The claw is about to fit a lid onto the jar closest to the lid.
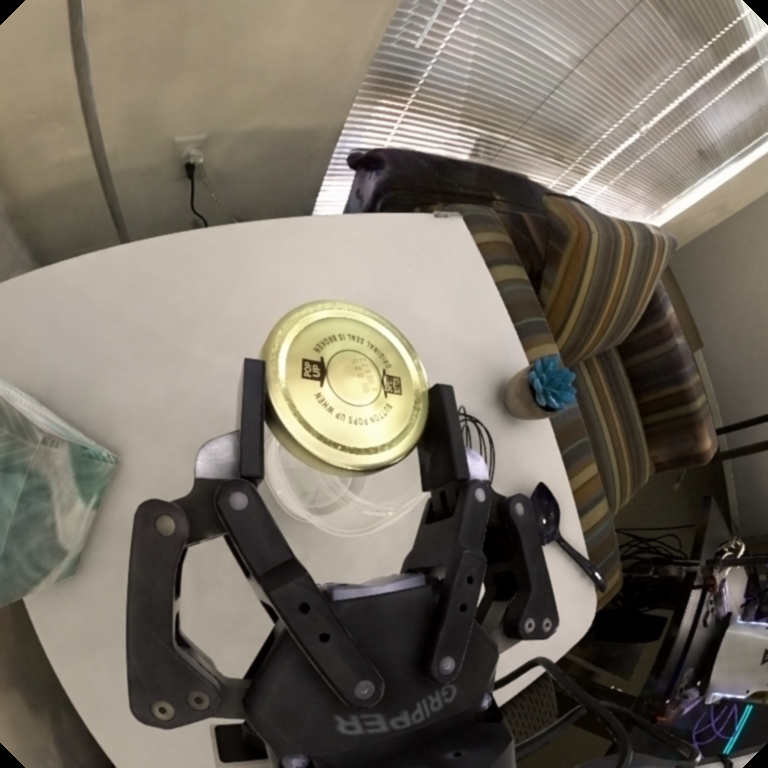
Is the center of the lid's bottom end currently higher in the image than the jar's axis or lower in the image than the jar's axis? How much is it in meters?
higher, 0.0168 m

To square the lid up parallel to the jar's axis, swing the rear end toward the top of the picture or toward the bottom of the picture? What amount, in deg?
down, 8°

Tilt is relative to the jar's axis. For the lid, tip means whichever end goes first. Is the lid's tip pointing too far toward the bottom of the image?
Yes

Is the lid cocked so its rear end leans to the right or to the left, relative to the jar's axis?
right

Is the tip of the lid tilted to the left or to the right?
The tip is tilted to the left.

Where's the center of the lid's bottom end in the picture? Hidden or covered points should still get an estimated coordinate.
(343, 387)

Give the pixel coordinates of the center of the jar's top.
(388, 441)

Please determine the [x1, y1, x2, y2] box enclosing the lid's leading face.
[254, 311, 417, 477]

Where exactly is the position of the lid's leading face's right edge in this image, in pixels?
(417, 401)

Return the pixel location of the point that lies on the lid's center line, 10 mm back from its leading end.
(355, 376)

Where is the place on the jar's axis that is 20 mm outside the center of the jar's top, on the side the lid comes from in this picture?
(409, 434)

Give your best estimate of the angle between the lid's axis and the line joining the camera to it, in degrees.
34°

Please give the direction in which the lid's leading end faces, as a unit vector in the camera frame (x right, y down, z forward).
[-0.50, 0.39, 0.77]

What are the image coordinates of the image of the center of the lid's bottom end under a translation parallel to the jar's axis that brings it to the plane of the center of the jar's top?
(334, 396)
